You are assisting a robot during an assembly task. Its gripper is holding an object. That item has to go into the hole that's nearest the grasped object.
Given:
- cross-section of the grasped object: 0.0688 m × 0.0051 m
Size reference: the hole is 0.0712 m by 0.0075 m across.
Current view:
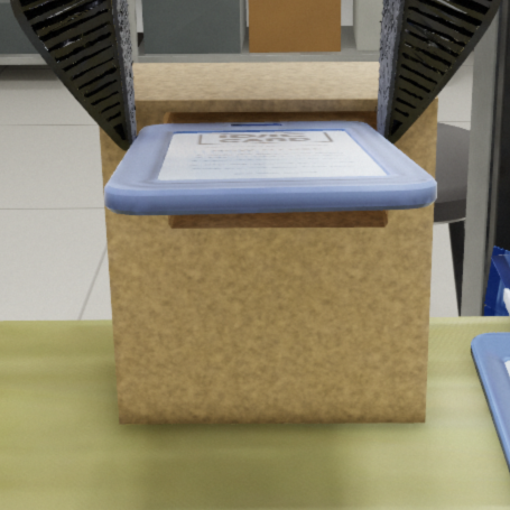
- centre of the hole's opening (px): [276, 123]
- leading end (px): [254, 129]
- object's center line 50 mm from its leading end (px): [261, 154]
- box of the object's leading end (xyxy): [156, 120, 352, 139]
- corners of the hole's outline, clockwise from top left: [163, 112], [390, 111], [390, 133], [164, 135]
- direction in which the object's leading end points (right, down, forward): [-0.06, -0.09, 0.99]
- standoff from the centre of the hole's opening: 5.8 mm
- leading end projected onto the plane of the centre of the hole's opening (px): [255, 123]
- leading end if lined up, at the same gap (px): [276, 129]
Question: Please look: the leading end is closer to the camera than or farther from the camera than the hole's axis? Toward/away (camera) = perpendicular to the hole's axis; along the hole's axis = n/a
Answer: farther
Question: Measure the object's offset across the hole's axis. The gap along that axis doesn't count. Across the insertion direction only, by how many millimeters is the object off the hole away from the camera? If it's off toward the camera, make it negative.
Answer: +0.7 mm
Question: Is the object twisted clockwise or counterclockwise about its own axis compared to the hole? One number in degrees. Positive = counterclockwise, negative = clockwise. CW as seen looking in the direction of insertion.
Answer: 0
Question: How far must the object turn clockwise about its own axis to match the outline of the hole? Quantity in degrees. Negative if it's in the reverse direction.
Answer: 0
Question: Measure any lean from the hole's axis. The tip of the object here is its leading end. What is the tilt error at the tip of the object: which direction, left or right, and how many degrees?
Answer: Left, 3°
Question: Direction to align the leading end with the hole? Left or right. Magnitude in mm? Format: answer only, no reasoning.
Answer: right, 6.7 mm
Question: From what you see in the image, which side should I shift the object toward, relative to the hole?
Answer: The right
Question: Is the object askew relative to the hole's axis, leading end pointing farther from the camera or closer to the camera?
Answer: farther
